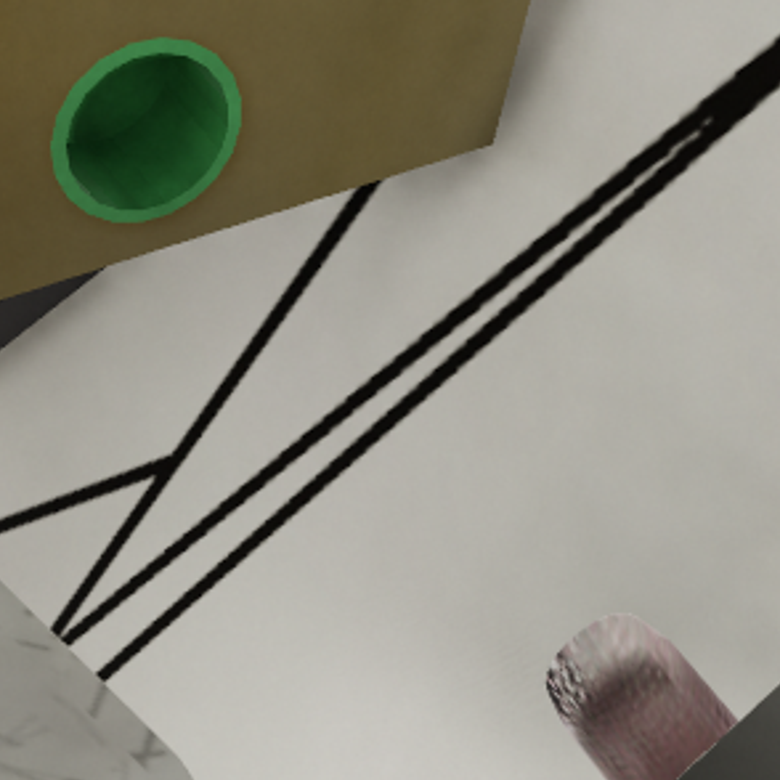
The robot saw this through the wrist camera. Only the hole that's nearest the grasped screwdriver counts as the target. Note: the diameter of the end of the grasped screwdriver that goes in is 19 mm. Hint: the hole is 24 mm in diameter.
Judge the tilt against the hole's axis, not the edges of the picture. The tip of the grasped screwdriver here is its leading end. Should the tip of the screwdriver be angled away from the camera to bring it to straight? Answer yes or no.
no
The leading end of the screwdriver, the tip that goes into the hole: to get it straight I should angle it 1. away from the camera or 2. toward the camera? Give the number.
2
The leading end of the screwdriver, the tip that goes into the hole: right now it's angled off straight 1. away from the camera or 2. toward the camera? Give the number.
1
